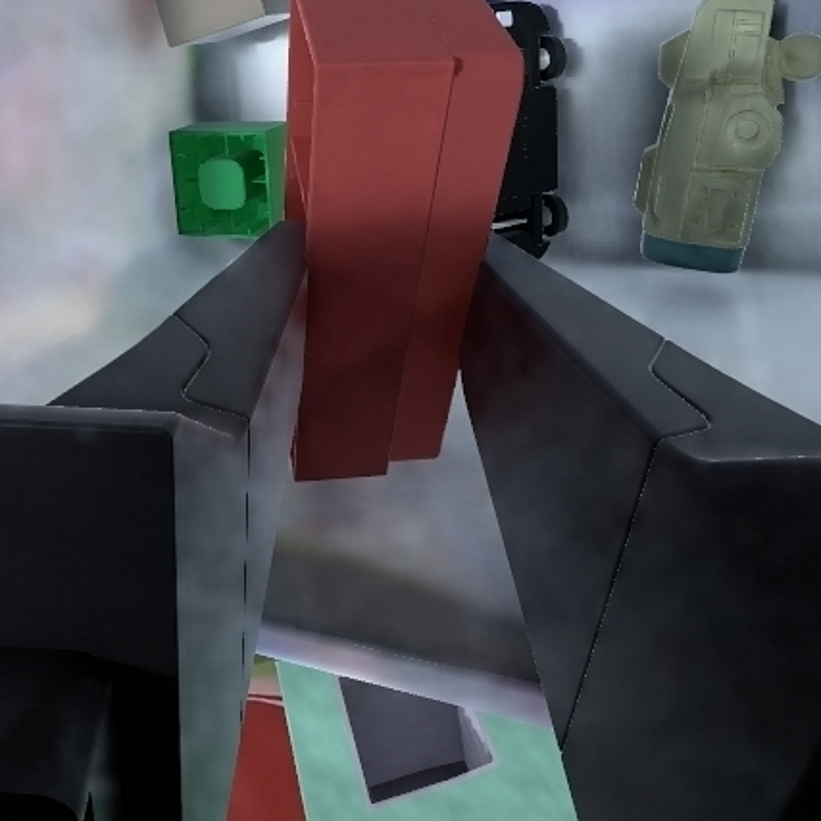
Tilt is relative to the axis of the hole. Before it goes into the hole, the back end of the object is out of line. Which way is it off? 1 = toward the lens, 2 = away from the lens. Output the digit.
1
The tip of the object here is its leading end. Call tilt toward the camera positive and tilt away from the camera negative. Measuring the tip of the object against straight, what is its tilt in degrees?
-11°
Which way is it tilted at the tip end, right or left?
left
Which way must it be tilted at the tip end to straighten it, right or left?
right
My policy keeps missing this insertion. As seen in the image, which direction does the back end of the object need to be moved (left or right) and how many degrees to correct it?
Left, 11 degrees
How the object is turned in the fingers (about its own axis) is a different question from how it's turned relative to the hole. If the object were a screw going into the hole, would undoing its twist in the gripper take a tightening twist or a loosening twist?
It would take a tightening twist of 8 degrees.
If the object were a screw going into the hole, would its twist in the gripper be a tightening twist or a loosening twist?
It would be a loosening twist of 8 degrees.
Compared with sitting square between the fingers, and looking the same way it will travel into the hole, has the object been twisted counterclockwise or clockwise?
counterclockwise
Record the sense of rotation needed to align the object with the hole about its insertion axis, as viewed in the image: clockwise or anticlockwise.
anticlockwise
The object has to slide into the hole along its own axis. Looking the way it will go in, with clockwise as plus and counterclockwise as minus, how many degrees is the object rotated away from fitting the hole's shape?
+6°
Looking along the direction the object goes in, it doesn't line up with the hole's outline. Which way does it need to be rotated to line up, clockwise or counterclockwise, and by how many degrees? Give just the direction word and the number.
counterclockwise 6
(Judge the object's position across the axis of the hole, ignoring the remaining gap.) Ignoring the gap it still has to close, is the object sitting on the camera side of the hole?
No
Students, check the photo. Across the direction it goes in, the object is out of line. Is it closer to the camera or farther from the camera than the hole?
Farther
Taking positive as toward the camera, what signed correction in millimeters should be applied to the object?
+7.4 mm
